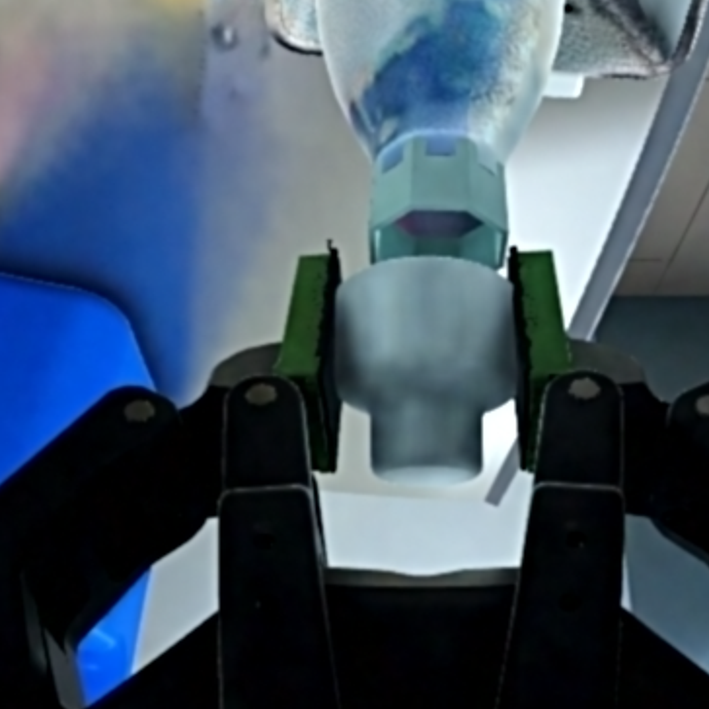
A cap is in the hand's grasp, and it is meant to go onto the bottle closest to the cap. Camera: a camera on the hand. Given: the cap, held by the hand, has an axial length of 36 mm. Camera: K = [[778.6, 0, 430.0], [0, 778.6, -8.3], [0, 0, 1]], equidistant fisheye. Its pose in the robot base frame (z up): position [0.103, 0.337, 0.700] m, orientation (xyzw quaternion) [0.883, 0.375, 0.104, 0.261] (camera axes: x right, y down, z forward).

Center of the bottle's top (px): [437, 250]
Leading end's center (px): [426, 296]
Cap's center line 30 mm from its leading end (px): [426, 445]
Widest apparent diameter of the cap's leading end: 180 px
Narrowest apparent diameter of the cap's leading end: 80 px
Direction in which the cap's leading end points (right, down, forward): [-0.01, -0.66, 0.75]
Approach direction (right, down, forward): [0.01, -0.54, 0.84]
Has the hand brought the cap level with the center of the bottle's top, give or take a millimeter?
No
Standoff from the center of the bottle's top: 10.1 mm
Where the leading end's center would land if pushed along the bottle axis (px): [427, 256]
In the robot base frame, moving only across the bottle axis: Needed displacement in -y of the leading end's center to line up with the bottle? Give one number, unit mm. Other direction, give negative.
-2.9
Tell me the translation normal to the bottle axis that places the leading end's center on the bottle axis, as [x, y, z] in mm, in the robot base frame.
[0.0, 2.9, 0.0]
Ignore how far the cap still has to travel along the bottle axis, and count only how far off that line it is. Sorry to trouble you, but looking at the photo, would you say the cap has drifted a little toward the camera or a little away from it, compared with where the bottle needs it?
away
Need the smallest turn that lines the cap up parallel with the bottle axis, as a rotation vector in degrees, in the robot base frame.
[-5, -7, 0]
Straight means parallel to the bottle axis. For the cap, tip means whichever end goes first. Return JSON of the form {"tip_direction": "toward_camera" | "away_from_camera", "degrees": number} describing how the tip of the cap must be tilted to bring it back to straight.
{"tip_direction": "away_from_camera", "degrees": 8}
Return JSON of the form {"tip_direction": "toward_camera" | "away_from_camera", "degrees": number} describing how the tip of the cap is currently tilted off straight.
{"tip_direction": "toward_camera", "degrees": 8}
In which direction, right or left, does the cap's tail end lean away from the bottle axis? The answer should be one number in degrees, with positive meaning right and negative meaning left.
1
